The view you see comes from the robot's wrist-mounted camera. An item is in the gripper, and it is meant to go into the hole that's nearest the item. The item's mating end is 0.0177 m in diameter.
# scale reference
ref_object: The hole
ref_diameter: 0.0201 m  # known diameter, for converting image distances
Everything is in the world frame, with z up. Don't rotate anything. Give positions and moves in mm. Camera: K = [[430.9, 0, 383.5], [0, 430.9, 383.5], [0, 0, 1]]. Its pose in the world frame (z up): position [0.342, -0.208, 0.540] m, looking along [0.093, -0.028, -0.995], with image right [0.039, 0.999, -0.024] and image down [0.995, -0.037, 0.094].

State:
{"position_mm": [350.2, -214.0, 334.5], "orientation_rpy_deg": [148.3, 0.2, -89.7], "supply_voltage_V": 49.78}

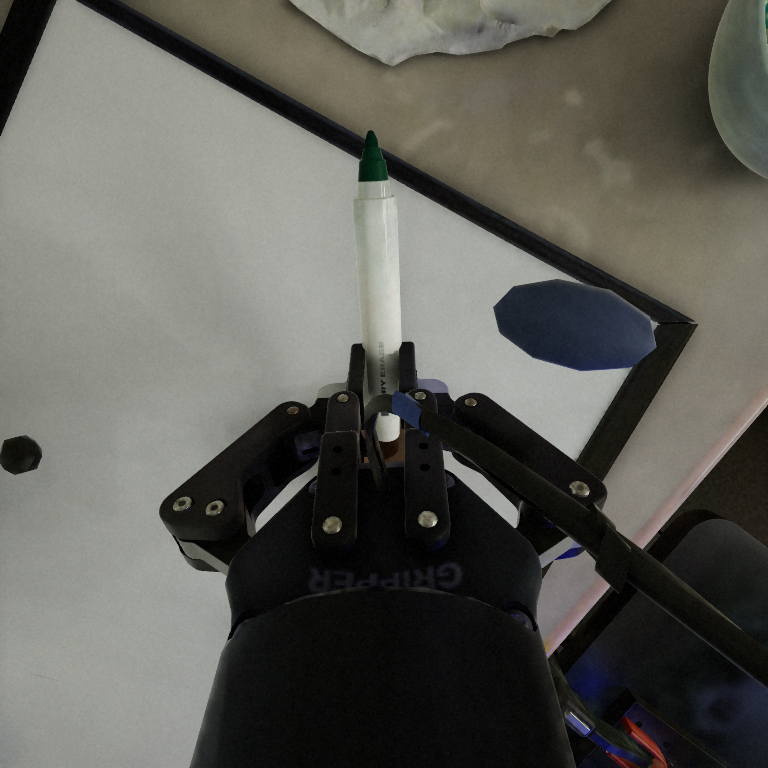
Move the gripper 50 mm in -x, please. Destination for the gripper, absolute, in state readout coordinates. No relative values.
[300.2, -214.0, 334.5]
